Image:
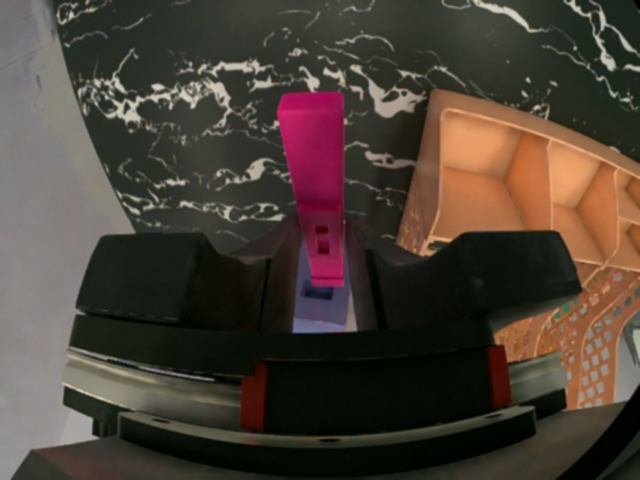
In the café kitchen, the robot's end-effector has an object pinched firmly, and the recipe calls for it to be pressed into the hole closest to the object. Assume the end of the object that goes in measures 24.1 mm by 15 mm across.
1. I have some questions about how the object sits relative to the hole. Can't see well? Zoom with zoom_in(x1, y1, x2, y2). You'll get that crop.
zoom_in(210, 120, 400, 310)
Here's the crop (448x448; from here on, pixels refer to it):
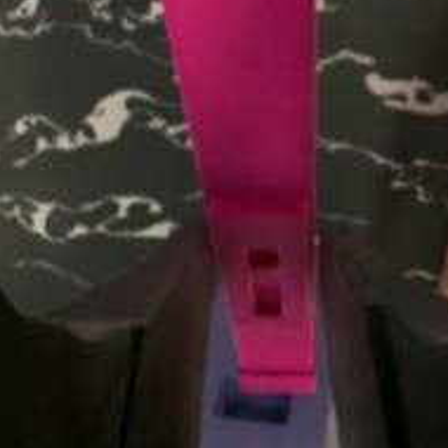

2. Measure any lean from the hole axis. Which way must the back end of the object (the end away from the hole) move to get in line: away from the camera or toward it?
Away from the camera

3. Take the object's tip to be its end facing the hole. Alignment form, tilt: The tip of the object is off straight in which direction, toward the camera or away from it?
The tip is off straight by 13° away from the camera.

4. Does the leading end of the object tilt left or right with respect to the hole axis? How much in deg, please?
Right, 1°

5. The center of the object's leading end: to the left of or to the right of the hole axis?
Right

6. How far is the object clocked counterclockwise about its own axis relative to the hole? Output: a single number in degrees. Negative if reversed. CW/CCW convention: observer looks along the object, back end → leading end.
6

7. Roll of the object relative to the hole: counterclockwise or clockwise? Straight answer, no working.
Counterclockwise

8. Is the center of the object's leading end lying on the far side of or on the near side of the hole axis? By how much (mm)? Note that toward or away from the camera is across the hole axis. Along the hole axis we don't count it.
Near side, 5 mm

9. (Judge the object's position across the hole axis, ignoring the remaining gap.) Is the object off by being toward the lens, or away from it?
Toward the lens, 5 mm.
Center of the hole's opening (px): (253, 399)
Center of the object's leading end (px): (279, 373)
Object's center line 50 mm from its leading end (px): (273, 301)
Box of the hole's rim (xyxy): [211, 374, 294, 425]
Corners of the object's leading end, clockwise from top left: (244, 351), (315, 353), (314, 395), (241, 392)
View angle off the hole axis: 33°
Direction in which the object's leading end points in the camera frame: [0.06, 0.50, 0.87]
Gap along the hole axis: 22 mm
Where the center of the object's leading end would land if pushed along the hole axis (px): (280, 408)
